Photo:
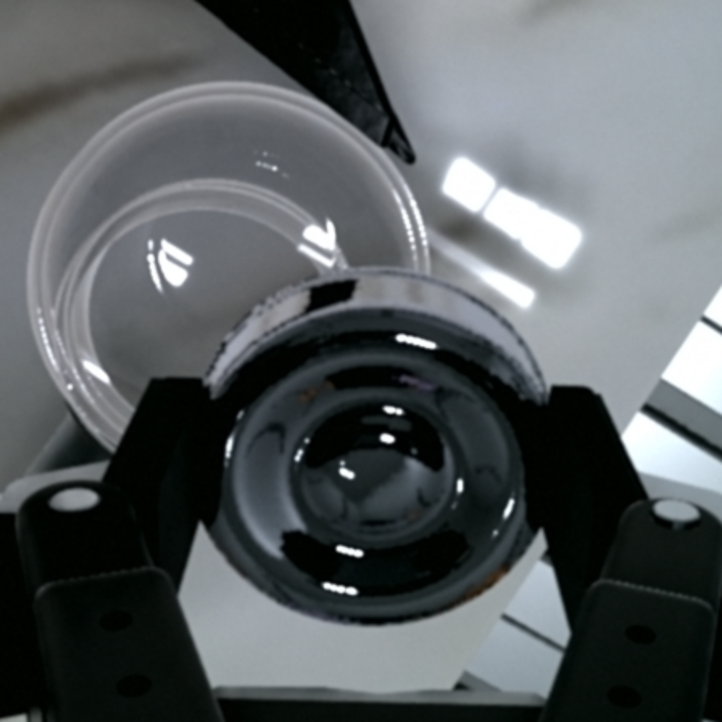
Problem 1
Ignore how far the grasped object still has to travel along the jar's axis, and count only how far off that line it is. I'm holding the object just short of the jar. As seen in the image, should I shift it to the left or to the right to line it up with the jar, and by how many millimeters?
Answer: To the left, 27.6 mm
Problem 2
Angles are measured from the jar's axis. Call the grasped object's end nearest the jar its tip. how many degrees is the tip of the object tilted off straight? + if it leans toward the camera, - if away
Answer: +9.4°
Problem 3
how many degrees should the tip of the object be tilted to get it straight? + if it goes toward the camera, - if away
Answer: -9.4°
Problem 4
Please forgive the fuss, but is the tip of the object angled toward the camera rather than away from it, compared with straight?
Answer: Yes
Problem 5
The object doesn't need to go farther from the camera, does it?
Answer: No, it doesn't.
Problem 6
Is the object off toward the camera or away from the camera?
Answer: away from the camera
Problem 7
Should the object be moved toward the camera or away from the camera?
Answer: toward the camera
